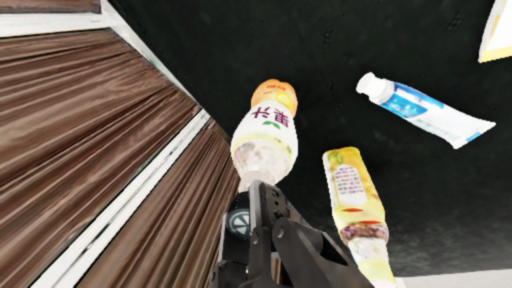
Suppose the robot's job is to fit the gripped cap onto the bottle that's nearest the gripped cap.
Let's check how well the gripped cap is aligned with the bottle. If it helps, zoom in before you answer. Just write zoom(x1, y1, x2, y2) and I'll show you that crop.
zoom(190, 140, 290, 240)
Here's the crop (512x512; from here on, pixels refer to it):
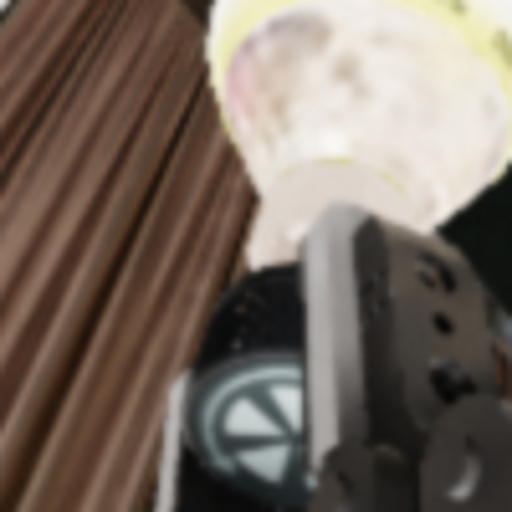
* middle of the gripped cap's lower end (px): (315, 346)
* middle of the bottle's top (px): (327, 277)
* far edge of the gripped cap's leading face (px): (299, 420)
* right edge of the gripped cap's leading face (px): (422, 372)
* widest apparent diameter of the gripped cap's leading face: 219 px
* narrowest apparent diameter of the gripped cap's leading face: 158 px
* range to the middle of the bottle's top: 15.2 cm
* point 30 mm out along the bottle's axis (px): (285, 463)
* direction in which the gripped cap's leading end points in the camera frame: [0.14, -0.45, 0.88]
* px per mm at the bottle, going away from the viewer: 4.3
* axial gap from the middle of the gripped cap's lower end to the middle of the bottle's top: 10.5 mm
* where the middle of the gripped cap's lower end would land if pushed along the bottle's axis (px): (328, 288)
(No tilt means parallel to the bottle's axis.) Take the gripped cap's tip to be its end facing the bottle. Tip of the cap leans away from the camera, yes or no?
Yes
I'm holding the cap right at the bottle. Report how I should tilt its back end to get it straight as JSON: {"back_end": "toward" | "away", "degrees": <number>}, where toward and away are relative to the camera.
{"back_end": "away", "degrees": 8}
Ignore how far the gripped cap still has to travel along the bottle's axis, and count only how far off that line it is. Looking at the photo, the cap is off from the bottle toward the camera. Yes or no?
No
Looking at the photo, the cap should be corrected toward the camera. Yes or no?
Yes
